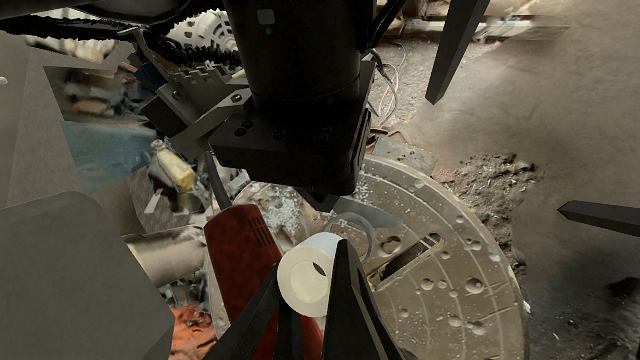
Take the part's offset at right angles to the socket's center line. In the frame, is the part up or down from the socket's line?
It's down from the line in the frame.
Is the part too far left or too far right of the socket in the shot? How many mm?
Left, 2.6 mm
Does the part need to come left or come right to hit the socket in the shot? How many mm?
Right, 2.6 mm
